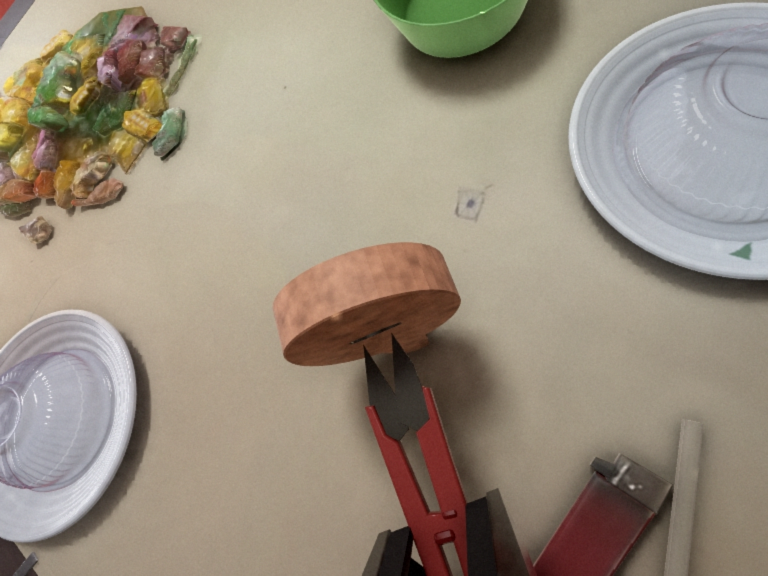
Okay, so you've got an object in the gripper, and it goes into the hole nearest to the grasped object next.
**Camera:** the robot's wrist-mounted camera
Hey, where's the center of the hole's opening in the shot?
[375, 333]
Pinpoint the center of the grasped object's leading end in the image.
[377, 338]
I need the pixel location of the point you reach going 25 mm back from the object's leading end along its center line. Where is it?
[399, 403]
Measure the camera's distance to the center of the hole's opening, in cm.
16.4 cm
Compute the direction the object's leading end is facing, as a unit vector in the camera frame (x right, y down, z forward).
[-0.32, -0.88, 0.34]
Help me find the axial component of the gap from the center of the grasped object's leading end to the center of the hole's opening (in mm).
1.5
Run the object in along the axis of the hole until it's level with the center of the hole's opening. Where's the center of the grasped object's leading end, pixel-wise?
[376, 335]
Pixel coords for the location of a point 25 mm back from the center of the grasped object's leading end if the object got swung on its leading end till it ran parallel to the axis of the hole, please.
[398, 403]
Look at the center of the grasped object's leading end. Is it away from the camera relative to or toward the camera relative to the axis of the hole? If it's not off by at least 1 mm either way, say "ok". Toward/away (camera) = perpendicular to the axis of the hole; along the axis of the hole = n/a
Away
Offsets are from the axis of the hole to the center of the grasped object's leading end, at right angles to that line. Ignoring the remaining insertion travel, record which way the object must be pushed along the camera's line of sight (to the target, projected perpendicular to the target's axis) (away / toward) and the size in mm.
Toward, 2.6 mm
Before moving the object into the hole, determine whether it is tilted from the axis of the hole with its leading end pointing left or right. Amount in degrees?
1 degree left
